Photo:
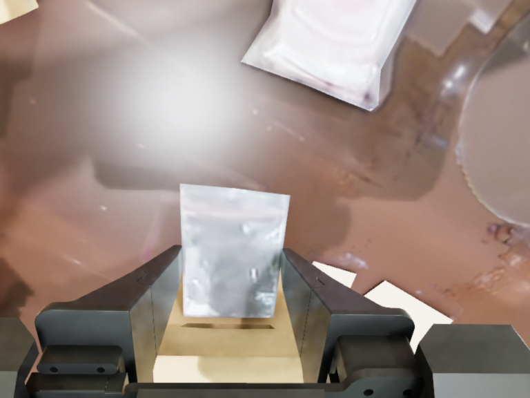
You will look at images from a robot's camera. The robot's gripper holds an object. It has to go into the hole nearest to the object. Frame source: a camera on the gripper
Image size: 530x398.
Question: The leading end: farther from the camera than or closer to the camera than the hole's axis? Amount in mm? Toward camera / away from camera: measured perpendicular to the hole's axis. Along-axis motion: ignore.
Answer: 3 mm farther
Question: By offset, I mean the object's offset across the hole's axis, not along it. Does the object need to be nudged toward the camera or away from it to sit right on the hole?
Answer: Toward it
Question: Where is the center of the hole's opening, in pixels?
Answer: (228, 326)
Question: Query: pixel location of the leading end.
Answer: (228, 317)
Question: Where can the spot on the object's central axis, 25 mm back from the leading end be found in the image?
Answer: (229, 280)
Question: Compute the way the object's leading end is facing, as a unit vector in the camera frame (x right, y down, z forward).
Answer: [-0.06, 0.87, 0.49]
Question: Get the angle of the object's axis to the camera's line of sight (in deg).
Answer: 45
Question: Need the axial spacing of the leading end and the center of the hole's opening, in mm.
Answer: 4
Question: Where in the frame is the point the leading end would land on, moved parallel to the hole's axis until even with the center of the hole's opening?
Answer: (228, 322)
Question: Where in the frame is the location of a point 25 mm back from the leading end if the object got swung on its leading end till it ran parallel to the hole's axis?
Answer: (230, 280)
